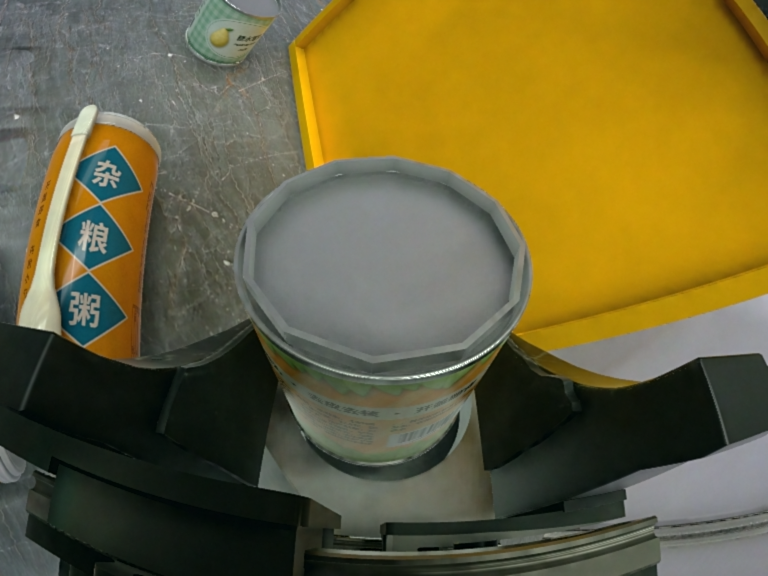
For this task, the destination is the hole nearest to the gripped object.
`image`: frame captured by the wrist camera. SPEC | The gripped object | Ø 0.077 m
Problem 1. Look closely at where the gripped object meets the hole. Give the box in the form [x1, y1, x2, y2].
[160, 116, 620, 576]
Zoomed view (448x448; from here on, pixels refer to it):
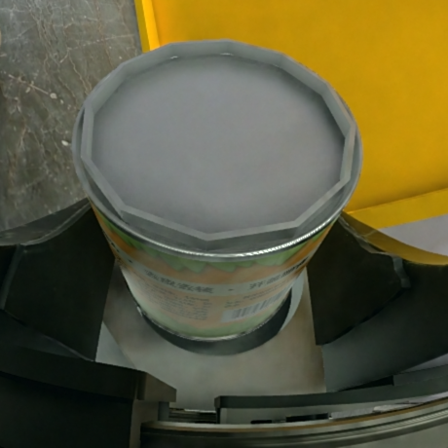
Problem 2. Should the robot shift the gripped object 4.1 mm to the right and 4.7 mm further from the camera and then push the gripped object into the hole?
Not yet. That move goes the wrong way. Move the gripped object 4.1 mm to the right and 4.7 mm nearer to the camera. Then guide it straight in.
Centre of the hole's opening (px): [217, 268]
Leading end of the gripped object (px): [209, 255]
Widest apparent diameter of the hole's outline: 174 px
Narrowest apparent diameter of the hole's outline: 159 px
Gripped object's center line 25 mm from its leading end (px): [211, 228]
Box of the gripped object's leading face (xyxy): [122, 184, 294, 341]
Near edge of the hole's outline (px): [208, 355]
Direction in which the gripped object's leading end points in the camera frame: [-0.05, 0.62, 0.78]
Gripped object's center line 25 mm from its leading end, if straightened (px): [211, 228]
